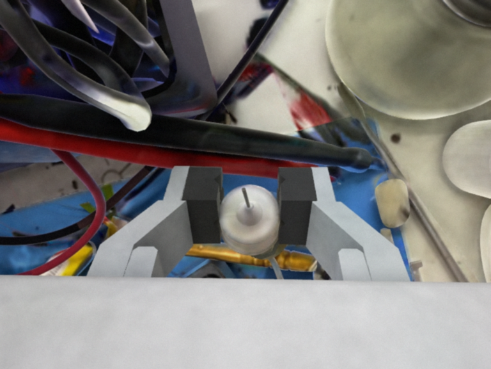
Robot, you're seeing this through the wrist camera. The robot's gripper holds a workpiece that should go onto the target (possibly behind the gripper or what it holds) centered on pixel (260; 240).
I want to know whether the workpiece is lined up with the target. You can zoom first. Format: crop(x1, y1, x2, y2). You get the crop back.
crop(120, 109, 380, 369)
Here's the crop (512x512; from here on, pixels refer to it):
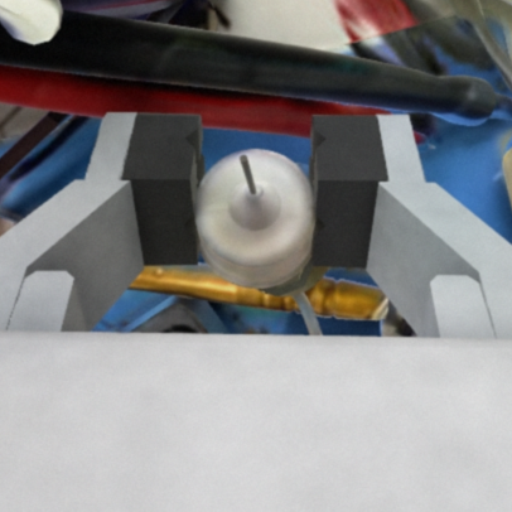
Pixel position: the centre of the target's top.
(276, 259)
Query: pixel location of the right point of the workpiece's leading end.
(318, 229)
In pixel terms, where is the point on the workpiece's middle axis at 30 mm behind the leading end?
(251, 165)
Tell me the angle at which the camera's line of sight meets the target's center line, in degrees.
15 degrees
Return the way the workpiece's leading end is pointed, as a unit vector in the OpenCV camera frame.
[0.03, 0.35, 0.94]
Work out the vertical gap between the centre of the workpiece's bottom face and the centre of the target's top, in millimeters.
14.0 mm
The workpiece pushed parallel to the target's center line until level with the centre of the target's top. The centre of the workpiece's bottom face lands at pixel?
(265, 210)
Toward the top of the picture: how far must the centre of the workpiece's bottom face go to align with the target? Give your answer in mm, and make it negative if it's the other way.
-8.8
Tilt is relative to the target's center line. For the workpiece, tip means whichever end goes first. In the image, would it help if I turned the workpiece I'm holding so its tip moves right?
Yes
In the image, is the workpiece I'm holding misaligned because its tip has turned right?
No
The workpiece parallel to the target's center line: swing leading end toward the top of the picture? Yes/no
Yes
